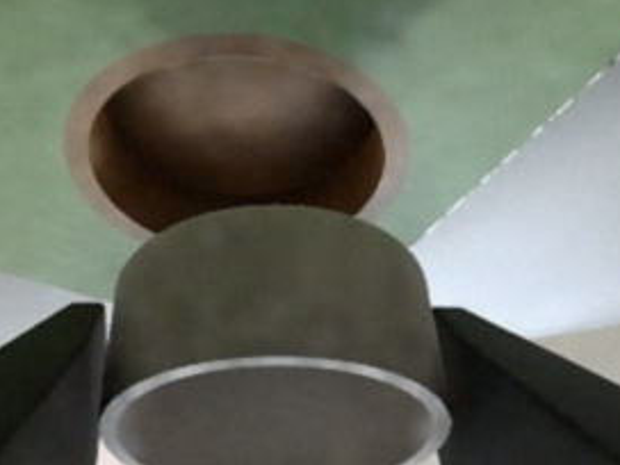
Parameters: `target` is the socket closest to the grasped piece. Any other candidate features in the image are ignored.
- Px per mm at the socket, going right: 7.2

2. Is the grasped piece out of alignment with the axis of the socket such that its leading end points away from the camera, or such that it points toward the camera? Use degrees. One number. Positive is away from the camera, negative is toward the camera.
-1
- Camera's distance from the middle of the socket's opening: 12.2 cm
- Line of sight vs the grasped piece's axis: 59°
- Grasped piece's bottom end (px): (270, 287)

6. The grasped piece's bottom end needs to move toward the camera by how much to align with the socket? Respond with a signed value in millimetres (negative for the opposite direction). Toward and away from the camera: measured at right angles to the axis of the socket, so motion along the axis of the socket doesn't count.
0

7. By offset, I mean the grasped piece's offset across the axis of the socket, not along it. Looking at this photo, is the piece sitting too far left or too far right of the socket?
It's sitting too far right.

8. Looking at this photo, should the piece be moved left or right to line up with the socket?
It should be moved left.
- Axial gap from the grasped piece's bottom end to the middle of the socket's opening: 19 mm
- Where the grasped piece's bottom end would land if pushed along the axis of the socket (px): (275, 169)
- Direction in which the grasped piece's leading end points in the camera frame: [0.02, -0.78, 0.62]

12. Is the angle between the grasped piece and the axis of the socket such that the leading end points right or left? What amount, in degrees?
Left, 3°

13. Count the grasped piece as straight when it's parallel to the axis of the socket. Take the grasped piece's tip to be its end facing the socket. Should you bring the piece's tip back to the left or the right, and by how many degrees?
The right, 3°
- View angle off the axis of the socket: 50°
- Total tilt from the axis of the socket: 3°
